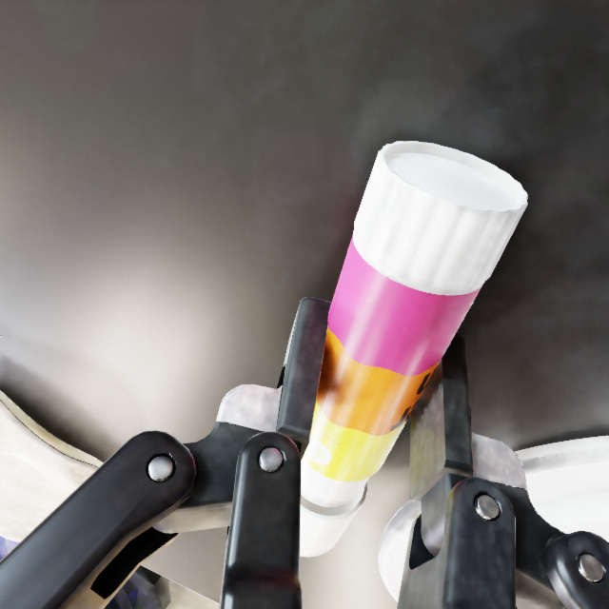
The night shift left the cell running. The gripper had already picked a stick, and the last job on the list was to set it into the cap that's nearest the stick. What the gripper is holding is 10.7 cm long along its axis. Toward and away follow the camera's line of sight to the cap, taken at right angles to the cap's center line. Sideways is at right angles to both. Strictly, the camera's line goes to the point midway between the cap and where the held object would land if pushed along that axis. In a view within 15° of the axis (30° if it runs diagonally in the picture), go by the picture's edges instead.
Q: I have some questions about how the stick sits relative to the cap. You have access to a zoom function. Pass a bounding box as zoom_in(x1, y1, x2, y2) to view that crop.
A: zoom_in(160, 250, 470, 560)
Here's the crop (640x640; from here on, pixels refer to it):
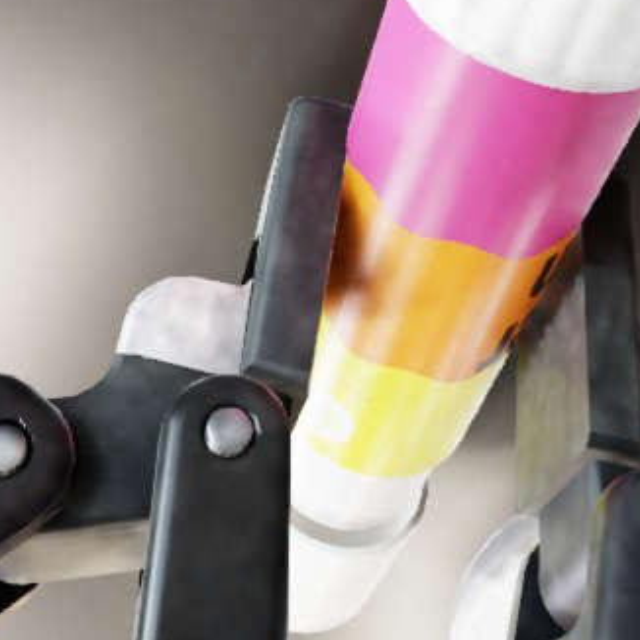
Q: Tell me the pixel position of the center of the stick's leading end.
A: (340, 459)
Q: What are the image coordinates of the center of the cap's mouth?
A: (339, 461)
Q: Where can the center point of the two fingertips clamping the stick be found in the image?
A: (444, 179)
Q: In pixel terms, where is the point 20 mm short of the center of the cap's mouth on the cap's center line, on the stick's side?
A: (373, 391)
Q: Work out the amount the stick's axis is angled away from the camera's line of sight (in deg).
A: 33.8
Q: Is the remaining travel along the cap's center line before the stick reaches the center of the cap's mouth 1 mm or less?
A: Yes
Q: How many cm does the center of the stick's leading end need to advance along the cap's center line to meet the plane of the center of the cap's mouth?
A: 0.06 cm
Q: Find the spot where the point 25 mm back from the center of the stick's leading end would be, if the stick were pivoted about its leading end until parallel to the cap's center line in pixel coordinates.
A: (384, 369)
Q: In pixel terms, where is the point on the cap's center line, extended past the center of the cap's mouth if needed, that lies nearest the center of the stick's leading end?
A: (340, 459)
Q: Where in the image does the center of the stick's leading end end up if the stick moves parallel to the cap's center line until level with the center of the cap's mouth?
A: (339, 461)
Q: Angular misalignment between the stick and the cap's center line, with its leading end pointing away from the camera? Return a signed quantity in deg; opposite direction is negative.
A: 0.0
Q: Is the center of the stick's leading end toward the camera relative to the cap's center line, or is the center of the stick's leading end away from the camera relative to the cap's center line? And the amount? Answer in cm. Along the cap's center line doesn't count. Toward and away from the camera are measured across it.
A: 0.00 cm
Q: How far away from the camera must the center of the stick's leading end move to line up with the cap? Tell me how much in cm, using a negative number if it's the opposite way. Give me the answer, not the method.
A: 0.00
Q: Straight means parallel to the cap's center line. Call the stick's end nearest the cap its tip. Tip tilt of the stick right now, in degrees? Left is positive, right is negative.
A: -1.7°
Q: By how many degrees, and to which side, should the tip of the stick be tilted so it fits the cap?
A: 1.7° to the left
